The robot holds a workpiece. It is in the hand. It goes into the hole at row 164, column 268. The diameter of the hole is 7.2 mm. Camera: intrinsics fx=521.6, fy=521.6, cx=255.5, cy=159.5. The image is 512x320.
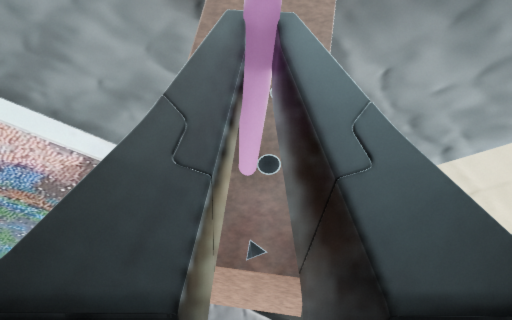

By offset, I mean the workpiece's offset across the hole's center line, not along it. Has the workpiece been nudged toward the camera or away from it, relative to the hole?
Toward it
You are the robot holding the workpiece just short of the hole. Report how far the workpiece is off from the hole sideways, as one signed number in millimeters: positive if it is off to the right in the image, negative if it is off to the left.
-6.9 mm
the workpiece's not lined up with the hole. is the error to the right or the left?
to the left
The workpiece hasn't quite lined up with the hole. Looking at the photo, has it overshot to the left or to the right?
It has overshot to the left.
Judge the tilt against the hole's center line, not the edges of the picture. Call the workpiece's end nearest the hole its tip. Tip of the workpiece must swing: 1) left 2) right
2
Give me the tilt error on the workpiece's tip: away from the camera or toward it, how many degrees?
Away from the camera, 2°
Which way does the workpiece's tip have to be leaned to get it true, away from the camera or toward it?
Toward
